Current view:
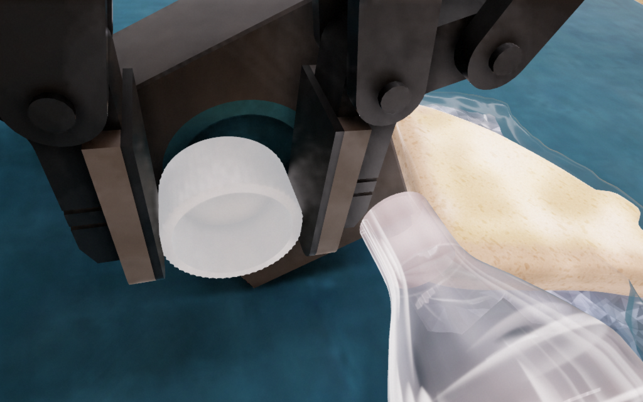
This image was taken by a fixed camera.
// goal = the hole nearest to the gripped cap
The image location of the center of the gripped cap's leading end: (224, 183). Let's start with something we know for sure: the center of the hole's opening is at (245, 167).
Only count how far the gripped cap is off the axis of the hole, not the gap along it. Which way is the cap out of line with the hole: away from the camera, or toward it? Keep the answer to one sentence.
It is out of line toward the camera.

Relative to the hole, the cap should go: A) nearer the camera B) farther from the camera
B

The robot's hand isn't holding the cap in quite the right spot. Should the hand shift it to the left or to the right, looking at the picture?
It should shift it to the right.

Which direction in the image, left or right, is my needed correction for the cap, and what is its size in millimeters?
Right, 6.2 mm

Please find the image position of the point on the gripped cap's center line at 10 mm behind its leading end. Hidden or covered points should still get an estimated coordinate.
(230, 212)

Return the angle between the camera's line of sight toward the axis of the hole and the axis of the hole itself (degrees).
42 degrees

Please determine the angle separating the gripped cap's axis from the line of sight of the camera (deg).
43 degrees

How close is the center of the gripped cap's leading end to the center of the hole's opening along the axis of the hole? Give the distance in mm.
7.1 mm

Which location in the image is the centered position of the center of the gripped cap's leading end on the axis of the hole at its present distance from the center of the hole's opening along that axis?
(250, 186)

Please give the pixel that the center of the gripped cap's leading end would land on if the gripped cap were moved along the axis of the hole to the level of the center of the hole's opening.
(220, 164)
